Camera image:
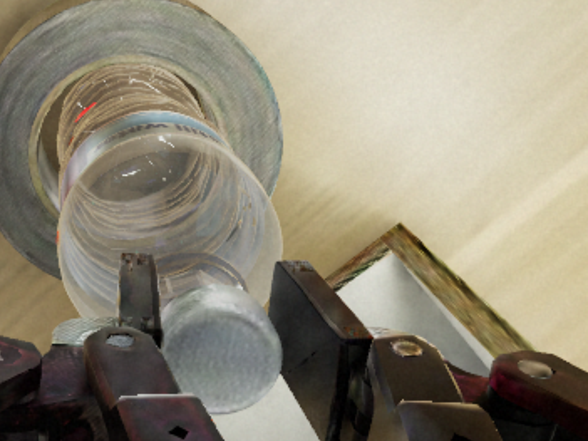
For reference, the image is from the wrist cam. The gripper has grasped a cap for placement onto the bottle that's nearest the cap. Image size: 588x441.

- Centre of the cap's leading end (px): (212, 338)
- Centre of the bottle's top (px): (193, 325)
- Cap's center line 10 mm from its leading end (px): (220, 364)
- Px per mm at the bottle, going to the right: 4.4
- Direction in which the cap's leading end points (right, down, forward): [-0.03, -0.38, 0.93]
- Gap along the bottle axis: 10.2 mm
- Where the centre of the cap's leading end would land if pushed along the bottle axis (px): (204, 315)
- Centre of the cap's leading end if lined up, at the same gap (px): (200, 349)
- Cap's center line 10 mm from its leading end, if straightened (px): (220, 363)
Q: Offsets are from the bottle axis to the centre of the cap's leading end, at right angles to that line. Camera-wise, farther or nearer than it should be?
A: Nearer
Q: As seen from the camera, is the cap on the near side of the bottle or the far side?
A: near
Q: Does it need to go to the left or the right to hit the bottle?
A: left
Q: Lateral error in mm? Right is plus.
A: 3.2 mm
